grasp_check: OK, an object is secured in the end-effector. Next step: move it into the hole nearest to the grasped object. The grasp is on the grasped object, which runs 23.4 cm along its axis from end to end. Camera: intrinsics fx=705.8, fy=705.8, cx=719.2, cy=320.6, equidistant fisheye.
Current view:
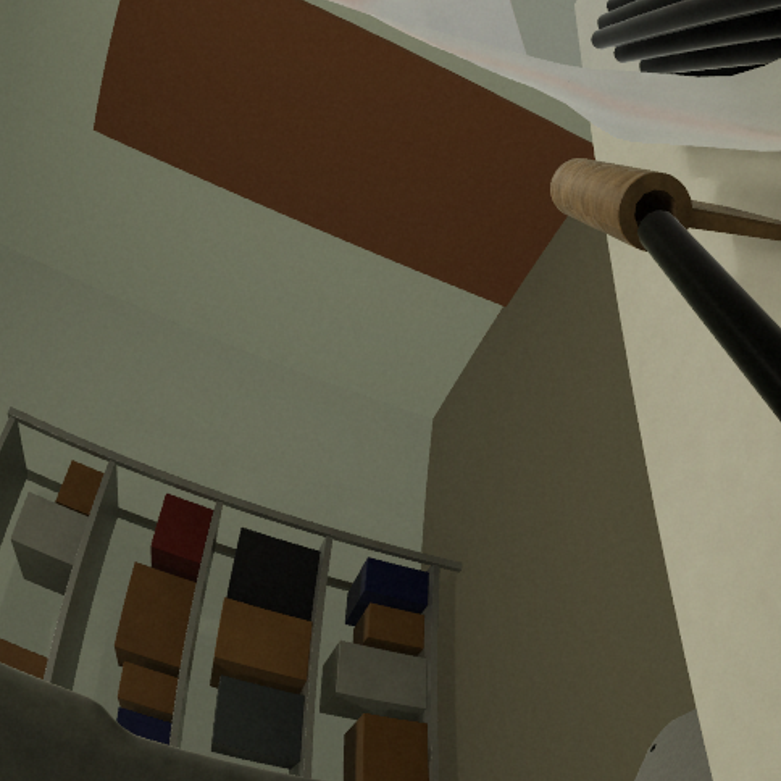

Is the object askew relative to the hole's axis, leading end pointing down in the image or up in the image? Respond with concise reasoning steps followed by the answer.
Leading end at (658, 230)
30 mm back along its center line: (712, 293)
If it were straight, that would be at (726, 256)
The difference has a component of 39.2 px down in the image
At about 5.93 px/mm, that's 39.2 / 5.93 = 6.6 mm
Its back end leans asin(6.6 / 30) = 13° that way, so its leading end points up in the image
Final answer: Up
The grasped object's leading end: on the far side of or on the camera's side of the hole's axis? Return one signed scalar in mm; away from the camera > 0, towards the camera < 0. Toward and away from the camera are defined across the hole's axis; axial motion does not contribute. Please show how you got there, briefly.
Leading end at (658, 230), hole at (656, 212)
Gap along the axis ≈ 8.0 mm
Pushed straight in, it lands at (643, 224)
Its miss has a component of 7.7 px towards the camera
Scale that way ≈ 4.25 px/mm
Offset = 7.7 / 4.25 = 1.8 mm
Final answer: -1.8
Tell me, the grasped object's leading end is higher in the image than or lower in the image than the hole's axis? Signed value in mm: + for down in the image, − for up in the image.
+3.3
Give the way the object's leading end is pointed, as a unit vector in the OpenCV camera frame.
[-0.38, -0.46, 0.80]
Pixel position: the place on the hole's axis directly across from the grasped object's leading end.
(671, 217)
